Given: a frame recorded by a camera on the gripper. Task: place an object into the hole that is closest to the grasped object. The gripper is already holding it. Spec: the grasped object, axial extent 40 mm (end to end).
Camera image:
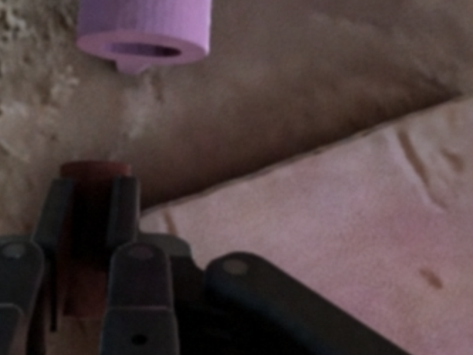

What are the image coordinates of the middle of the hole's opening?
[141, 49]

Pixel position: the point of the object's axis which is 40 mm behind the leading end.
[91, 316]

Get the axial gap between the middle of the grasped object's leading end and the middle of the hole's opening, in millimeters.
32.7 mm

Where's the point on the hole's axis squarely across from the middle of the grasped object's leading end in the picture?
[131, 164]

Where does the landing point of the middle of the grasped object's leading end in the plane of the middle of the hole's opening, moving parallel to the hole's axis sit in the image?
[106, 51]

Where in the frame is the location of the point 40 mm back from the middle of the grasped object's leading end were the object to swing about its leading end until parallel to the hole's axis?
[79, 314]

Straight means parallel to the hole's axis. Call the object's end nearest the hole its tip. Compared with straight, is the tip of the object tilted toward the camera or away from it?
The tip is tilted 3° away from the camera.

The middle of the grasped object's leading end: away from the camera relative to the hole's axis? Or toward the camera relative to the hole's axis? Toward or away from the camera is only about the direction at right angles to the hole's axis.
away

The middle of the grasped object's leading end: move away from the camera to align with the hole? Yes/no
no

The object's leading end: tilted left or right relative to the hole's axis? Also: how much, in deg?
left, 5°

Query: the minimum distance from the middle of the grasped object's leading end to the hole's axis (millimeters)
12.1 mm
